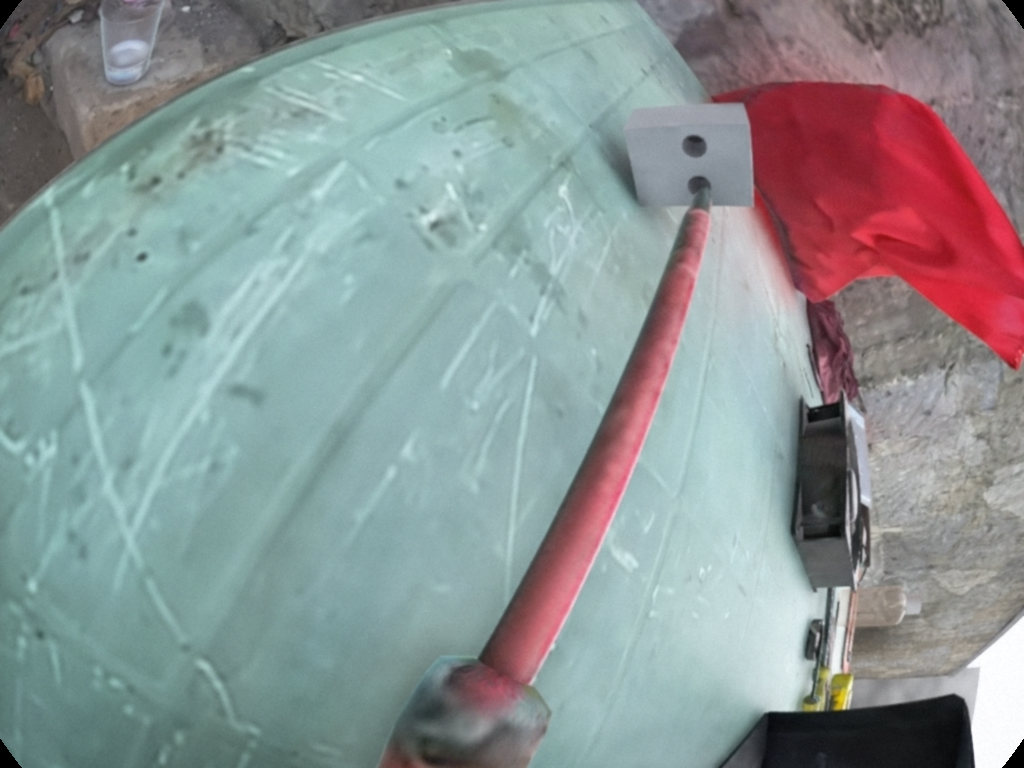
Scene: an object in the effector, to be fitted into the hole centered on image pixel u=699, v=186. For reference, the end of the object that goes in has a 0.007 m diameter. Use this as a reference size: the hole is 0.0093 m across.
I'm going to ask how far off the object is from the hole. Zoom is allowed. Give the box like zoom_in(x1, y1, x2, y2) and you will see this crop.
zoom_in(620, 100, 760, 240)
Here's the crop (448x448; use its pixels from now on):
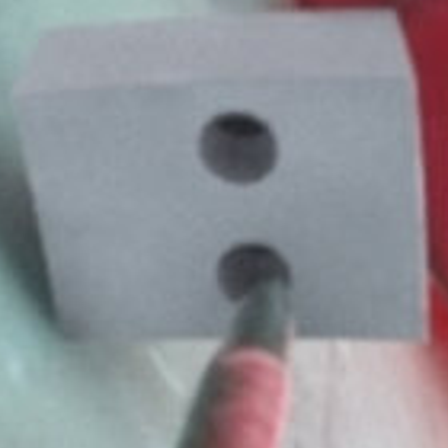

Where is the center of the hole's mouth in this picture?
(254, 277)

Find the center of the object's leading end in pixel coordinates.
(273, 290)

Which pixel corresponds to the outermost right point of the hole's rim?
(292, 281)

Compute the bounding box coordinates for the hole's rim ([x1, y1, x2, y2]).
[215, 242, 291, 311]

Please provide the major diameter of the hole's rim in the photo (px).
78 px

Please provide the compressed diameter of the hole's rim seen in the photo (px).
66 px

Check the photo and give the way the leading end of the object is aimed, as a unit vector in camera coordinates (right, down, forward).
[0.46, -0.73, 0.50]

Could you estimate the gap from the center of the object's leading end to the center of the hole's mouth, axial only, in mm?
19 mm

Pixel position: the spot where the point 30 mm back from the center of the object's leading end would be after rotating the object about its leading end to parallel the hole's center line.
(265, 440)

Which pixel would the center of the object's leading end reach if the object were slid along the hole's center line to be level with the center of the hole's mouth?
(275, 220)

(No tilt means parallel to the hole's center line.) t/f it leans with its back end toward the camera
true

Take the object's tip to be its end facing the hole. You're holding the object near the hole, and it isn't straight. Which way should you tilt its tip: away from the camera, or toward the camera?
toward

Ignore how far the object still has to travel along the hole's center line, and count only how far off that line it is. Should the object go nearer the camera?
No

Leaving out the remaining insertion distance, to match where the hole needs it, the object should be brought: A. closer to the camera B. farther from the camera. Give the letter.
B

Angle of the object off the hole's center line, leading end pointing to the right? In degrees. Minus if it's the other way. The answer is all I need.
6

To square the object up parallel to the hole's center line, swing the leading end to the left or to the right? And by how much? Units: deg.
Left, 6°
